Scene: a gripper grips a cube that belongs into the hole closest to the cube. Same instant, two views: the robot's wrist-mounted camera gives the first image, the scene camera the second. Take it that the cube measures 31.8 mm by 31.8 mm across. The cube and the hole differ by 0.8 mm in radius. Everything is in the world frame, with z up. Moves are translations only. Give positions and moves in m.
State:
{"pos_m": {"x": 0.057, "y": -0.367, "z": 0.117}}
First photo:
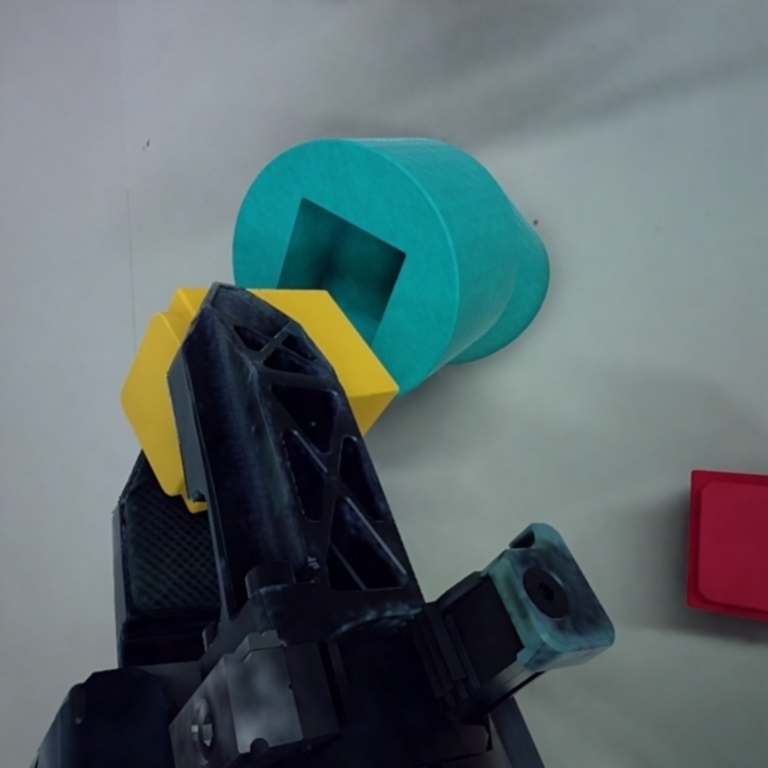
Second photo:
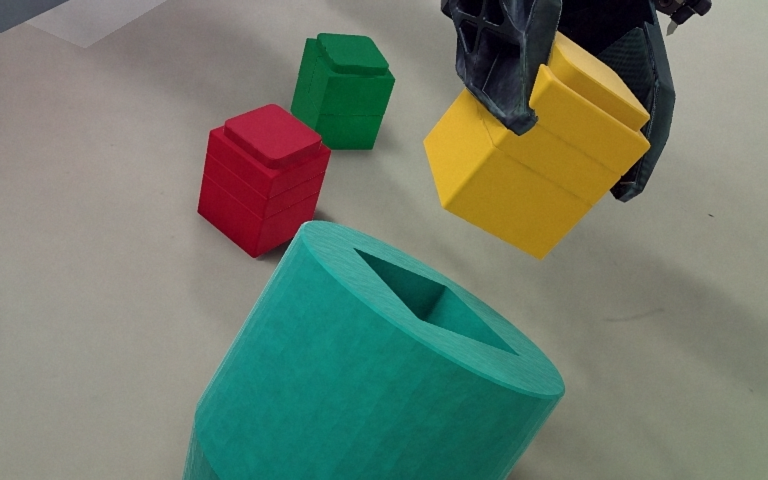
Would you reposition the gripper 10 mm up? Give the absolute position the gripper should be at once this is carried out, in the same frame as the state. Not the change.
{"x": 0.057, "y": -0.367, "z": 0.127}
